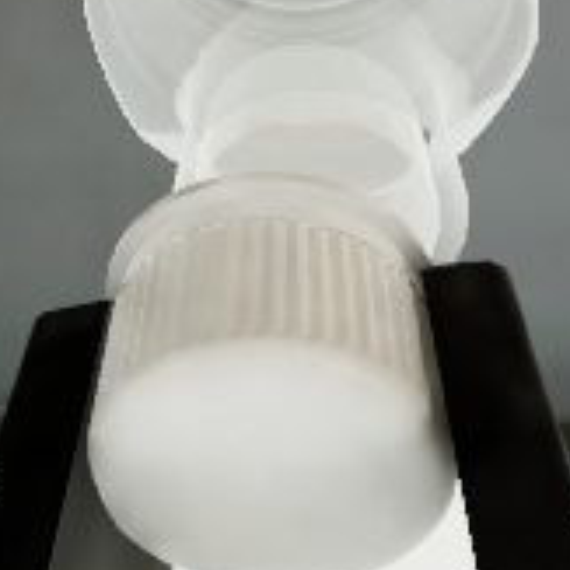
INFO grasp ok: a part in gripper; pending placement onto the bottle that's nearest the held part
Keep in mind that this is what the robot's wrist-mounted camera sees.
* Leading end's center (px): (270, 297)
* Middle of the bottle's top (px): (313, 224)
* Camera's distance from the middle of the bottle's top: 8.7 cm
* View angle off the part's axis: 47 degrees
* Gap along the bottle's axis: 7.2 mm
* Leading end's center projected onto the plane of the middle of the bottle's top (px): (272, 239)

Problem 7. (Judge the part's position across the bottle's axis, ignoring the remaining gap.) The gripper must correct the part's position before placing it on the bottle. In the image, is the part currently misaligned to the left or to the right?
To the left

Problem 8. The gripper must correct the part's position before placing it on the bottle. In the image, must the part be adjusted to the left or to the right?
To the right

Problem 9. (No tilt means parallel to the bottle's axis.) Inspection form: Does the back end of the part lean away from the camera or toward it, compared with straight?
The back end leans 4° away from the camera.

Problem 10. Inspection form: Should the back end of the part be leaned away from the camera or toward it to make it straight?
The back end should be leaned 4° toward the camera.

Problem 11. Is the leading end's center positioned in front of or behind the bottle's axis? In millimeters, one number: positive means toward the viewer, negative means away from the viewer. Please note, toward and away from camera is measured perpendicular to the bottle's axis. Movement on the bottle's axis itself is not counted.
-1.9
